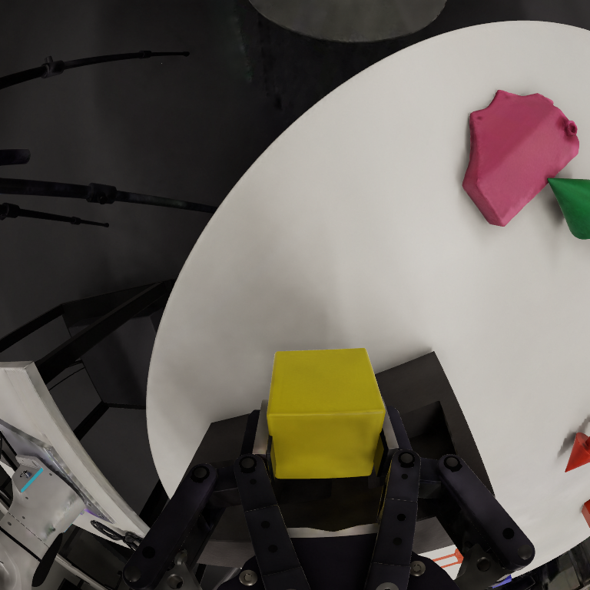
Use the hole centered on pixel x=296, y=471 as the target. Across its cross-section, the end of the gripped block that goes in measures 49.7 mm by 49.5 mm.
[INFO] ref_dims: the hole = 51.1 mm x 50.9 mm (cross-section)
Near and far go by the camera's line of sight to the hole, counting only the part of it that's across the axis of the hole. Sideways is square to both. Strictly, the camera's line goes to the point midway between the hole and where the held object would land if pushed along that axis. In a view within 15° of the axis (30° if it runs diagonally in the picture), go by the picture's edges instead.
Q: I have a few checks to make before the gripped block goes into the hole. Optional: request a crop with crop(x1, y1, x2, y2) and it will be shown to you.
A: crop(190, 320, 450, 580)
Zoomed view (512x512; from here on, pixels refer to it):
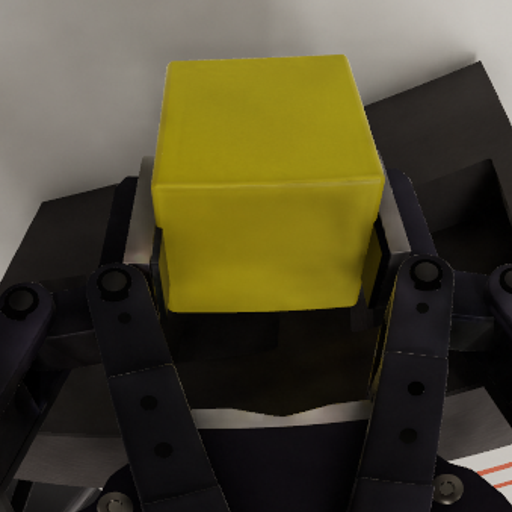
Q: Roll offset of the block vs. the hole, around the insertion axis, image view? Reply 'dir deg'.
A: ccw 6
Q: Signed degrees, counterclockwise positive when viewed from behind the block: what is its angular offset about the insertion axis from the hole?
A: +6
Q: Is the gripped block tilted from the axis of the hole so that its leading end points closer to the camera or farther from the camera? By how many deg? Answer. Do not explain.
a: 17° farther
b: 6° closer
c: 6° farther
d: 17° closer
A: a
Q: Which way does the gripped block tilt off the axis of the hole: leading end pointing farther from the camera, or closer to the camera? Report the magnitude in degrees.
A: 17° farther
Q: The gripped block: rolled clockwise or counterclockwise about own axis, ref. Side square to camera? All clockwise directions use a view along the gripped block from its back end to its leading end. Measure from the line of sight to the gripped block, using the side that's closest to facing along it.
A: counterclockwise
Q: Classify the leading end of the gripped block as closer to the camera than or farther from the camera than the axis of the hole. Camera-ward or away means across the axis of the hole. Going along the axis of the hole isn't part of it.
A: closer
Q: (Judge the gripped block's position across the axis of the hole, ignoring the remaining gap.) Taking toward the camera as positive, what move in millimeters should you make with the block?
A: -16.9 mm
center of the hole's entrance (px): (210, 297)
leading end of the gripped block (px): (259, 244)
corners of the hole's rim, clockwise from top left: (160, 255), (286, 225), (277, 349), (128, 367)
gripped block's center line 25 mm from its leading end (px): (261, 185)
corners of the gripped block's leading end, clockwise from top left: (179, 186), (332, 182), (356, 308), (168, 315)
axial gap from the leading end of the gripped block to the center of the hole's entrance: 21.8 mm
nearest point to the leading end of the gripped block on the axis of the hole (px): (178, 257)
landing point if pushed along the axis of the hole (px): (288, 286)
